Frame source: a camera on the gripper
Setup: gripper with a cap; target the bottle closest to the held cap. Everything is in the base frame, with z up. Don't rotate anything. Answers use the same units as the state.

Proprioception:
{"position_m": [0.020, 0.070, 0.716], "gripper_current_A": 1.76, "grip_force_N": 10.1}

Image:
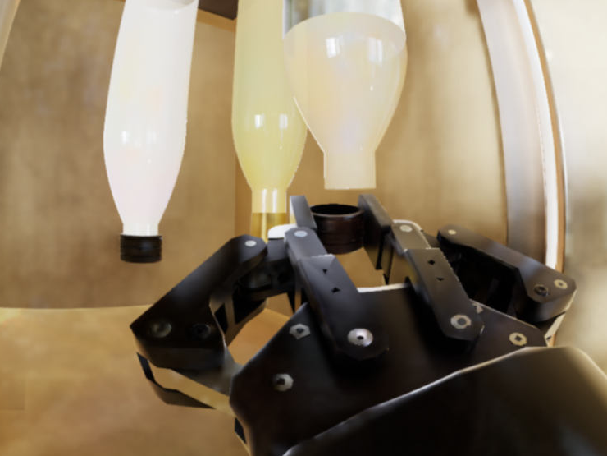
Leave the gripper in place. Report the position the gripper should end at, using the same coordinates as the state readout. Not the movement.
[0.020, 0.070, 0.716]
